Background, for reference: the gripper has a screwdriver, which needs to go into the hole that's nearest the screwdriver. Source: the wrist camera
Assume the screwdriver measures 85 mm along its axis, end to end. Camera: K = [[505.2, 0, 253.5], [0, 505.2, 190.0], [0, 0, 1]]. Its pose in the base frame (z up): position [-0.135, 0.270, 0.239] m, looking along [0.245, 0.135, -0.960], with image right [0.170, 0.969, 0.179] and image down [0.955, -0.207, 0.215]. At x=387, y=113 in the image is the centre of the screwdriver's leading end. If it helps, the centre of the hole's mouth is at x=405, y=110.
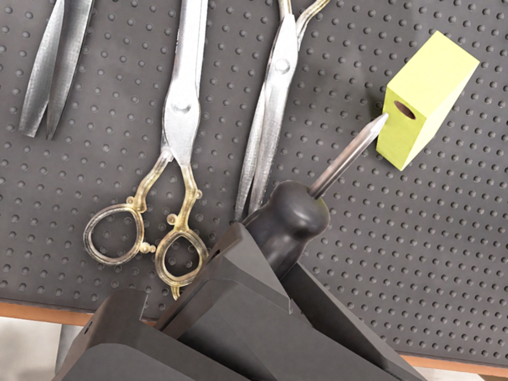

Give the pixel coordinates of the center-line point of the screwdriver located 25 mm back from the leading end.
x=335, y=169

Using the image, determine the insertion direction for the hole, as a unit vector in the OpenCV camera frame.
[0.68, -0.74, -0.04]

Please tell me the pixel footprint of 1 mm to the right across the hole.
3.1

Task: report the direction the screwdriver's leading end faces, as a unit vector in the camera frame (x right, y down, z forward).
[0.60, -0.70, -0.38]

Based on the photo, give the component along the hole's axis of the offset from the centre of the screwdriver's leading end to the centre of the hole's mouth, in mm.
5

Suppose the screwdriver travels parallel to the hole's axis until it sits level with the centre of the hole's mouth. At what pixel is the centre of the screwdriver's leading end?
x=399, y=100

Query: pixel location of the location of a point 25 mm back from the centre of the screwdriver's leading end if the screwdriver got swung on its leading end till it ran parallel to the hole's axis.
x=333, y=171

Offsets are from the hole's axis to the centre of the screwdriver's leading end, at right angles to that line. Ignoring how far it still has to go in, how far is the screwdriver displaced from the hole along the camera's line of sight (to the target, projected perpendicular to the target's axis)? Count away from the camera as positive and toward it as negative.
-4 mm

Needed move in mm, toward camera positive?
-4 mm

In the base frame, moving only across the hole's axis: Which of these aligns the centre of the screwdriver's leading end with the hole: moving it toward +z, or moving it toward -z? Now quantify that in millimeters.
2 mm -z

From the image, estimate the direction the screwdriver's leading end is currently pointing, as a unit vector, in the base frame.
[-0.67, 0.67, 0.32]

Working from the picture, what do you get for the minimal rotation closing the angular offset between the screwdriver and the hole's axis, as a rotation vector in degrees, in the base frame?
[-15, -11, -8]

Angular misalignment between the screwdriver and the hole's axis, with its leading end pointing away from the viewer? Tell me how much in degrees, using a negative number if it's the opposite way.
-20

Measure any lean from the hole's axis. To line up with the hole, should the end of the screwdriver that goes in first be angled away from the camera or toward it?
away
